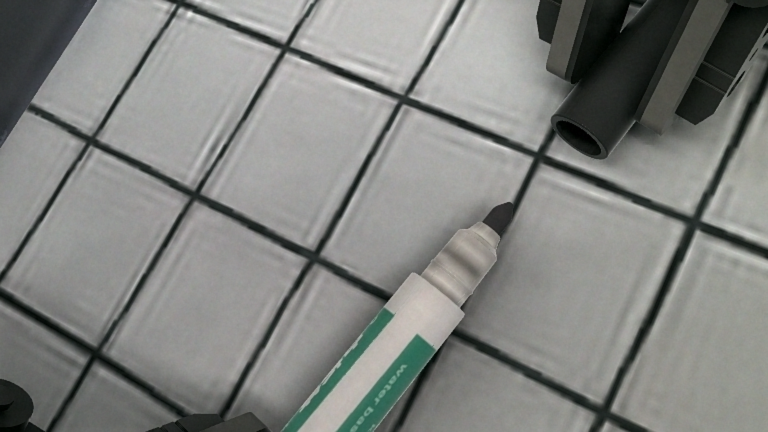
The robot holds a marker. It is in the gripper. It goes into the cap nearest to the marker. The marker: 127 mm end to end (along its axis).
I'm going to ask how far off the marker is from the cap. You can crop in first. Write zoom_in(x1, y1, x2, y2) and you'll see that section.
zoom_in(400, 60, 700, 360)
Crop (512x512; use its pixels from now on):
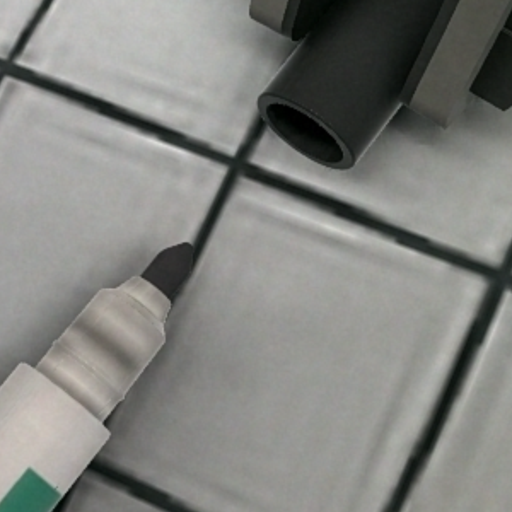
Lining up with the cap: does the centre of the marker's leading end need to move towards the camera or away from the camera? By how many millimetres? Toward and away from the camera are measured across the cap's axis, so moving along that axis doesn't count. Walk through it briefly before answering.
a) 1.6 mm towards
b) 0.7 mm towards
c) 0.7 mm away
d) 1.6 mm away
Leading end at (189, 244), cap at (304, 133)
Gap along the axis ≈ 21.9 mm
Pushed straight in, it lands at (289, 117)
Its miss has a component of 4.1 px towards the camera
Scale that way ≈ 2.59 px/mm
Offset = 4.1 / 2.59 = 1.6 mm
Answer: d
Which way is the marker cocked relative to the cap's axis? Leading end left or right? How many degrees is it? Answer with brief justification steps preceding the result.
Leading end at (189, 244)
30 mm back along its center line: (46, 422)
If it were straight, that would be at (48, 424)
The difference has a component of 2.9 px left
At about 7.84 px/mm, that's 2.9 / 7.84 = 0.4 mm
Its back end leans asin(0.4 / 30) = 1° that way, so its leading end points right
Answer: Right, 1°
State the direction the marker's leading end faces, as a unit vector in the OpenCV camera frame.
[0.63, -0.76, 0.12]
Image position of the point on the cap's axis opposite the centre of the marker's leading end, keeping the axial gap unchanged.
(205, 259)
